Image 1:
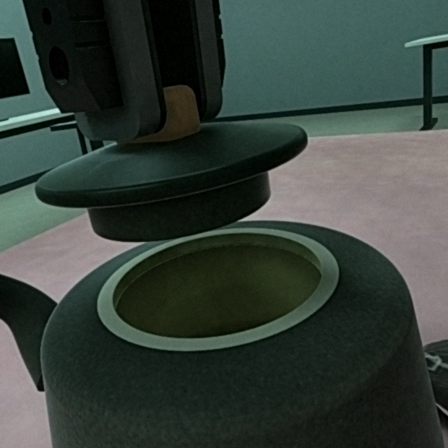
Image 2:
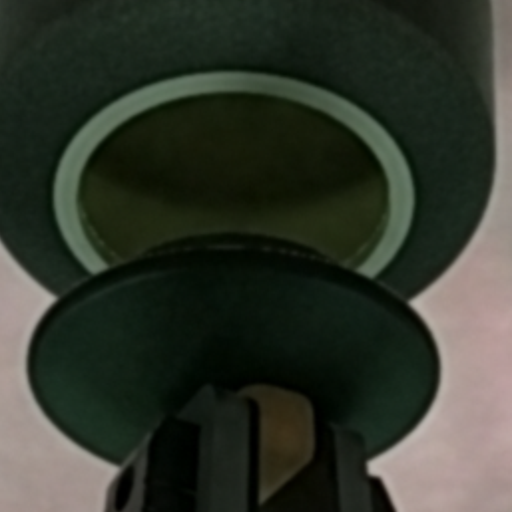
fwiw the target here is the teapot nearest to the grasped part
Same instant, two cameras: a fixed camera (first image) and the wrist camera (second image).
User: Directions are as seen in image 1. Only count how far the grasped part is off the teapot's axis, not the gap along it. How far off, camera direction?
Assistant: 1.6 mm too far from the camera.
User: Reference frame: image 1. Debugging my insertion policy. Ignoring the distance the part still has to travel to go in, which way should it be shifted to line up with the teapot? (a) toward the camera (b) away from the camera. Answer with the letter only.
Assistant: a
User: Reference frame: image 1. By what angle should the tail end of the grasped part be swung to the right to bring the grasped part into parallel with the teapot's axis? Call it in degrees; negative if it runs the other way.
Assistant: 1
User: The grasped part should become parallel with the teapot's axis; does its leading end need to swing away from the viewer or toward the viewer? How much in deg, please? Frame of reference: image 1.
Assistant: 1° away
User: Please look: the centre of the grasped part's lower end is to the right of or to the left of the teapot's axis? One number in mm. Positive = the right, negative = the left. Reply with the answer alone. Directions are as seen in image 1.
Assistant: -4.8
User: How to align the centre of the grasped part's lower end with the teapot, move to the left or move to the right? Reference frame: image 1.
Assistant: right
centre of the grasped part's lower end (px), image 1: (181, 206)
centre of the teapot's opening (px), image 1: (214, 273)
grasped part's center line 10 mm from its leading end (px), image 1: (173, 165)
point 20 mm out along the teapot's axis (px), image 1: (200, 196)
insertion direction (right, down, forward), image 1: [0.17, 0.93, 0.31]
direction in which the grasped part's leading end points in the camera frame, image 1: [0.18, 0.94, 0.30]
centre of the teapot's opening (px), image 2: (233, 213)
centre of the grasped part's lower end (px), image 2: (234, 321)
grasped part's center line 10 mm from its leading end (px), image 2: (233, 375)
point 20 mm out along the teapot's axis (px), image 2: (233, 311)
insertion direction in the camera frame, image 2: [-0.06, -0.64, 0.76]
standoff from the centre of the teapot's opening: 18.1 mm
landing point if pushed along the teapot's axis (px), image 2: (234, 234)
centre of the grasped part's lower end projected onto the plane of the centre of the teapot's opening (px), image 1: (194, 274)
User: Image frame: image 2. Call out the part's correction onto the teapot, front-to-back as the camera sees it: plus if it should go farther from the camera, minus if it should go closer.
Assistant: -5.1 mm
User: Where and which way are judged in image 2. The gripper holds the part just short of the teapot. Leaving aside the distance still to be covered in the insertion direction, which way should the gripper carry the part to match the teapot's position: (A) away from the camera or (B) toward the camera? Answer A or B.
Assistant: B
